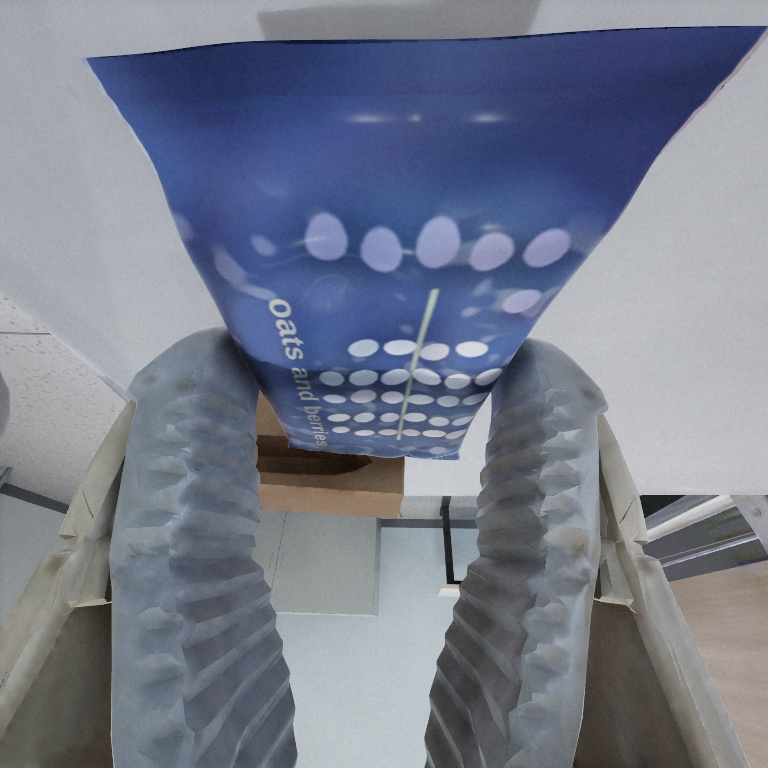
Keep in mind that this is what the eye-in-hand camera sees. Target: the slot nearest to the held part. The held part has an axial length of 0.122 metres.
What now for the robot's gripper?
Tilt the held part's tail end 5° further from the camera, pivoting on its leading end. Move the held part 33.0 mm to the left and 9.4 mm further from the camera. Then push it straight in.
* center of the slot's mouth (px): [287, 454]
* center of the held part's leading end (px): [373, 454]
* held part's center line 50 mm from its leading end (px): [377, 392]
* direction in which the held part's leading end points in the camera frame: [-0.04, 0.51, 0.86]
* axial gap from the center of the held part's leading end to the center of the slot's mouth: 3.7 mm
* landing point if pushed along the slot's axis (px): [373, 458]
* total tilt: 5°
